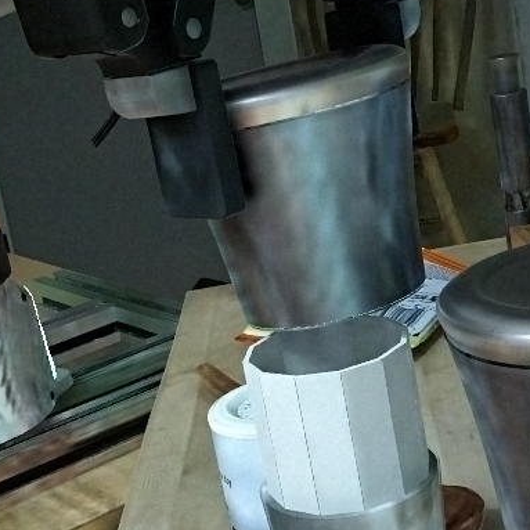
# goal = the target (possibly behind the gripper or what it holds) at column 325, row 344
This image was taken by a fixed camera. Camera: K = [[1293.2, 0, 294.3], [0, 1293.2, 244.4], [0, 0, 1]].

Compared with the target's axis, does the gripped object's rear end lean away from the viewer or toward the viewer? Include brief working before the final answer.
If it were straight, the gripped object would be seen about 72° from end-on
It's seen about 76° from end-on
Its rear end leans 76 - 72 = 4° away from the viewer, so its leading end points toward the viewer
Answer: away
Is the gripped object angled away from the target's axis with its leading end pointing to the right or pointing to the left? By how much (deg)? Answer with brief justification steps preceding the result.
Leading end at (335, 299)
50 mm back along its center line: (290, 113)
If it were straight, that would be at (302, 112)
The difference has a component of 11.6 px to the left
At about 3.95 px/mm, that's 11.6 / 3.95 = 2.9 mm
Its rear end leans asin(2.9 / 50) = 3° that way, so its leading end points to the right
Answer: 3° right
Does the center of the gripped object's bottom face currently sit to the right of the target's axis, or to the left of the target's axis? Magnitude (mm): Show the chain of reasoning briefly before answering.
Leading end at (335, 299), target at (325, 344)
Gap along the axis ≈ 7.6 mm
Pushed straight on, it lands at (340, 326)
Its miss has a component of 17.9 px to the right
Scale that way ≈ 3.86 px/mm
Offset = 17.9 / 3.86 = 4.6 mm
Answer: 4.6 mm right
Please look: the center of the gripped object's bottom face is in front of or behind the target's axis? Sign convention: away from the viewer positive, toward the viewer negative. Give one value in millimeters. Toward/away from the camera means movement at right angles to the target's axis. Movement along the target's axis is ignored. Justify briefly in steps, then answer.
Leading end at (335, 299), target at (325, 344)
Gap along the axis ≈ 7.6 mm
Pushed straight on, it lands at (340, 326)
Its miss has a component of 15.4 px away from the viewer
Scale that way ≈ 1.28 px/mm
Offset = 15.4 / 1.28 = 12.0 mm
Answer: 12.0
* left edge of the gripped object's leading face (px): (245, 320)
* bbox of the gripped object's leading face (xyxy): [245, 269, 426, 331]
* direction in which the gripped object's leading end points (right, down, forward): [0.23, 0.95, 0.20]
